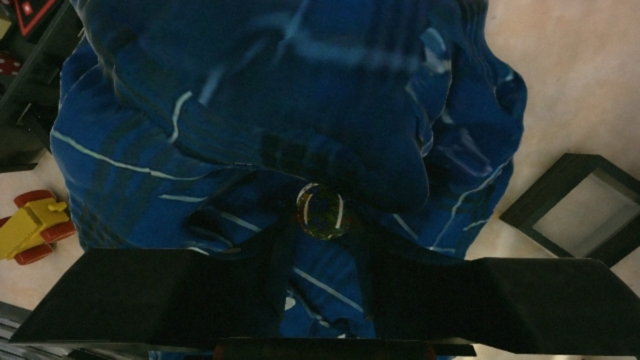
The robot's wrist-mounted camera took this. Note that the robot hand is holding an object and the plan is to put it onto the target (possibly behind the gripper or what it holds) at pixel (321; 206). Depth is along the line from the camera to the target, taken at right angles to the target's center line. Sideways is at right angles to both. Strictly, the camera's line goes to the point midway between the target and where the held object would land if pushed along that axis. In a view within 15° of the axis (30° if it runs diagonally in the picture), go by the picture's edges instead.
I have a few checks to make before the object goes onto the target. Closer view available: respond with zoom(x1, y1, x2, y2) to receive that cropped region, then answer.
zoom(270, 140, 390, 260)
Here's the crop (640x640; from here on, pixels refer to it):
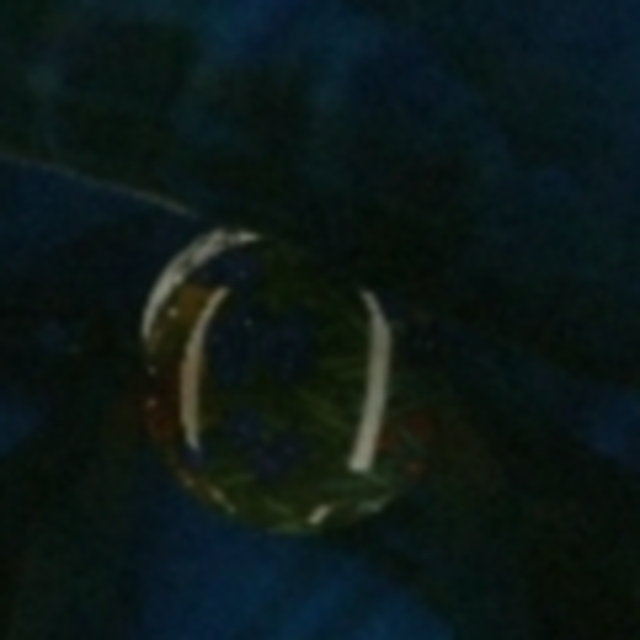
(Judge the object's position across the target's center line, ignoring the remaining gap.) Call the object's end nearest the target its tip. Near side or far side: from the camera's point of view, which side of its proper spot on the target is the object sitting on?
Near side
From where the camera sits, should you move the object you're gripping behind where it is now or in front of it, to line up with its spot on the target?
Behind
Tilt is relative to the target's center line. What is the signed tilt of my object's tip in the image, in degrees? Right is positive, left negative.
-7.1°
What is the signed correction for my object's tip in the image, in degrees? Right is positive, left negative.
7.1°
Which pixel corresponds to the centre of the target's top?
(273, 352)
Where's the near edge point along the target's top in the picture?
(324, 229)
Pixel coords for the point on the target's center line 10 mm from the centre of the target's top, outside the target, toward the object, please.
(263, 375)
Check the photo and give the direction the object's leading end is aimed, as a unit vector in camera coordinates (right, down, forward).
[0.02, -0.20, 0.98]
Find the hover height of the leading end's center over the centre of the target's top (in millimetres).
12.7 mm
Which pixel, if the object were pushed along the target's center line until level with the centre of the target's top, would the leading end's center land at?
(304, 354)
